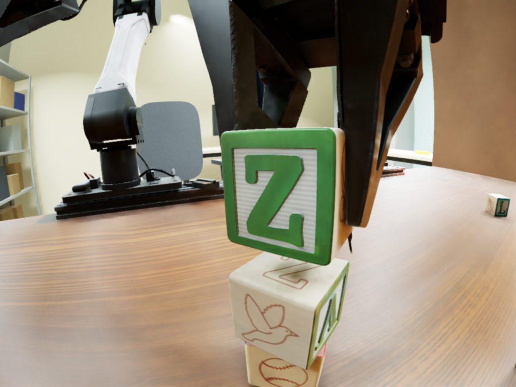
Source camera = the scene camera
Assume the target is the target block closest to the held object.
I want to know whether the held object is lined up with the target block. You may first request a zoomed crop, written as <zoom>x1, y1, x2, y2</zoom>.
<zoom>100, 77, 410, 387</zoom>
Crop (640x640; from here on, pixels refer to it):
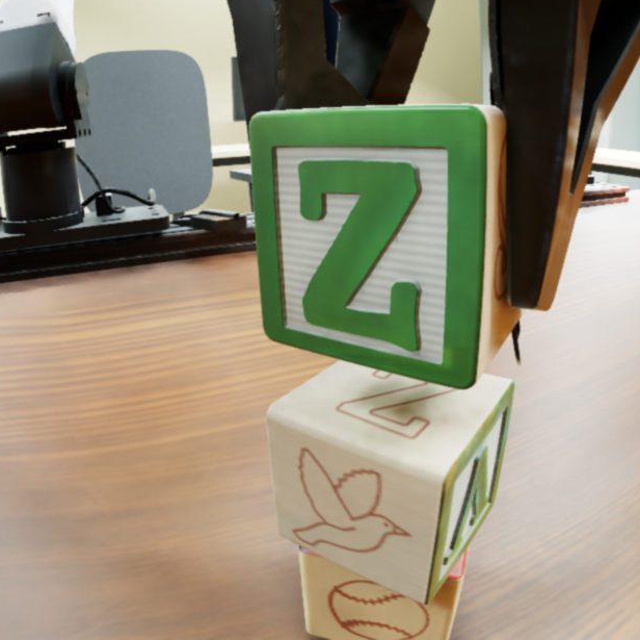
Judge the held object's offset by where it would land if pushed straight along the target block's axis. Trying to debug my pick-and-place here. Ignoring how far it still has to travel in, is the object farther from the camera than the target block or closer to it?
Closer
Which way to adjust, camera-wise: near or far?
Far.
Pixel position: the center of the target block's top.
[397, 394]
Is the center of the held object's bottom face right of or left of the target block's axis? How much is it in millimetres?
right, 1.4 mm
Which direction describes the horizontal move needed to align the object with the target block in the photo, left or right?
Left
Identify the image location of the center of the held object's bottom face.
[409, 323]
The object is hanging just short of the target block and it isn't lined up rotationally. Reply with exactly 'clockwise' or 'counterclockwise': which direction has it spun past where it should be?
counterclockwise
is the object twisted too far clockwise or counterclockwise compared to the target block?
counterclockwise
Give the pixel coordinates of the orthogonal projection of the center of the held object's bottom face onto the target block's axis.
[400, 317]
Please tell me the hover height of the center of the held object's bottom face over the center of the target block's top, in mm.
13.2 mm
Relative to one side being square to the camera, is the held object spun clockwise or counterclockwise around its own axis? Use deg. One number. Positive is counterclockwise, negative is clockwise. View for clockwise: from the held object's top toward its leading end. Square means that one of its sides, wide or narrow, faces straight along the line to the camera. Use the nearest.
-25
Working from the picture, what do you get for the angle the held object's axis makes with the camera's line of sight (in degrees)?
67°
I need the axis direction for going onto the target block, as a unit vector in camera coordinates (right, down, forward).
[0.02, 0.97, 0.23]
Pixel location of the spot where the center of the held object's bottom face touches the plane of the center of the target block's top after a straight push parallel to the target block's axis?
[406, 401]
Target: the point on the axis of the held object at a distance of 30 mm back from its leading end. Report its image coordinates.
[408, 110]
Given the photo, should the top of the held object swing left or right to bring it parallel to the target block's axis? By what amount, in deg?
right, 1°
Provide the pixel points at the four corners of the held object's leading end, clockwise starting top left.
[262, 340], [370, 279], [533, 304], [474, 395]
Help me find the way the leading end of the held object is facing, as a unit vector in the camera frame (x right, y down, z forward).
[0.04, 0.97, 0.24]
